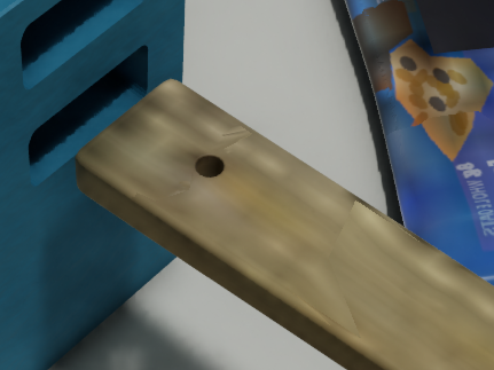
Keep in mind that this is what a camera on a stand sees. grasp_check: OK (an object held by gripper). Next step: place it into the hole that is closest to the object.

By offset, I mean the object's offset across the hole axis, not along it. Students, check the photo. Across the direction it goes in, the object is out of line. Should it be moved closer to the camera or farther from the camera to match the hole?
Farther

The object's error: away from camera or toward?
Toward the camera.

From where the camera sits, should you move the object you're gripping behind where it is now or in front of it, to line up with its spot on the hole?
Behind

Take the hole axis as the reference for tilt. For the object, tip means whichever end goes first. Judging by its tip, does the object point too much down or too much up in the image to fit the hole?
down

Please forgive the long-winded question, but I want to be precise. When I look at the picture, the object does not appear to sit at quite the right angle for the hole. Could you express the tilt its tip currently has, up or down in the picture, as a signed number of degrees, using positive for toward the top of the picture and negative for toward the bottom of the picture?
-1.6°

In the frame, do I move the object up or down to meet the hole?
down

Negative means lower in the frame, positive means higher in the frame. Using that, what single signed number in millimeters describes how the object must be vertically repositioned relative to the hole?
-1.2 mm
